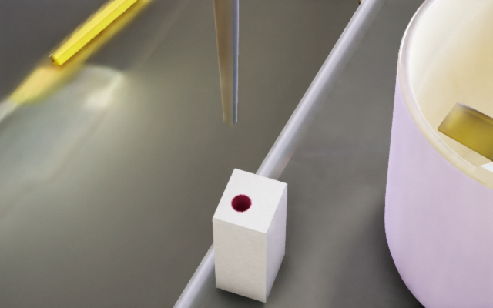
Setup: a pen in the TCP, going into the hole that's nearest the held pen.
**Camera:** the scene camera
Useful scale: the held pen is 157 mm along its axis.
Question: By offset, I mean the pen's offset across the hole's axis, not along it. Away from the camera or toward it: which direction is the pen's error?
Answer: Away from the camera.

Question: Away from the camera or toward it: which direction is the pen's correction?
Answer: Toward the camera.

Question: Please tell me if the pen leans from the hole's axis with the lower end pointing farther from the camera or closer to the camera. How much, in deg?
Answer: 0°

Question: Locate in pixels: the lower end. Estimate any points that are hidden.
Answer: (230, 122)

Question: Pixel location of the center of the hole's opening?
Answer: (241, 203)

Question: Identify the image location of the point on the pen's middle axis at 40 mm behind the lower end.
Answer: (226, 29)

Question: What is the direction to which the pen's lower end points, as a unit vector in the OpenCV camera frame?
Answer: [0.01, 0.58, 0.81]

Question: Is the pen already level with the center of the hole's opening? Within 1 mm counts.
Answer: No

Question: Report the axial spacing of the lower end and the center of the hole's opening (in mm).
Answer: 33.6 mm

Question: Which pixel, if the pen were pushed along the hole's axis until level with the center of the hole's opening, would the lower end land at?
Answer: (232, 187)

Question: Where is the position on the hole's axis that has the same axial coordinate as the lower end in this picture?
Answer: (240, 138)
